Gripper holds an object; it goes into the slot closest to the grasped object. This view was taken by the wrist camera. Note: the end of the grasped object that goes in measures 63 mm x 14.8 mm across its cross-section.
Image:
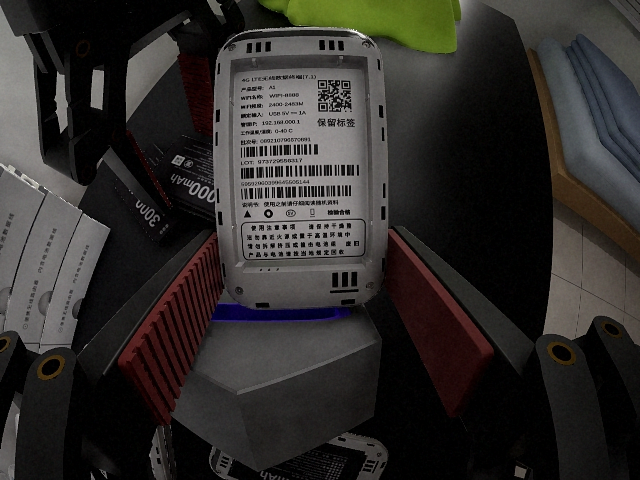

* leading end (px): (305, 304)
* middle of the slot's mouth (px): (261, 312)
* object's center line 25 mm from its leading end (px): (303, 243)
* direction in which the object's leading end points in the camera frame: [0.02, 0.98, 0.19]
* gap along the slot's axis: 3.9 mm
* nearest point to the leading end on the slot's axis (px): (260, 303)
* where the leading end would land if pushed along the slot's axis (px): (305, 313)
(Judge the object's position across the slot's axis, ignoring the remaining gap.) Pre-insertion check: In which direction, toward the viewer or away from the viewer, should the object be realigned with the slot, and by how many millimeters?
Away from the viewer, 4.2 mm
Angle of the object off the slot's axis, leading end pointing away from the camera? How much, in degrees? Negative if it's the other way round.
0
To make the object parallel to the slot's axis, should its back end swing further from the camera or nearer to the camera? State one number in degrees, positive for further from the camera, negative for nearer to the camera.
0
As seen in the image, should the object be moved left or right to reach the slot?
Left
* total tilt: 1°
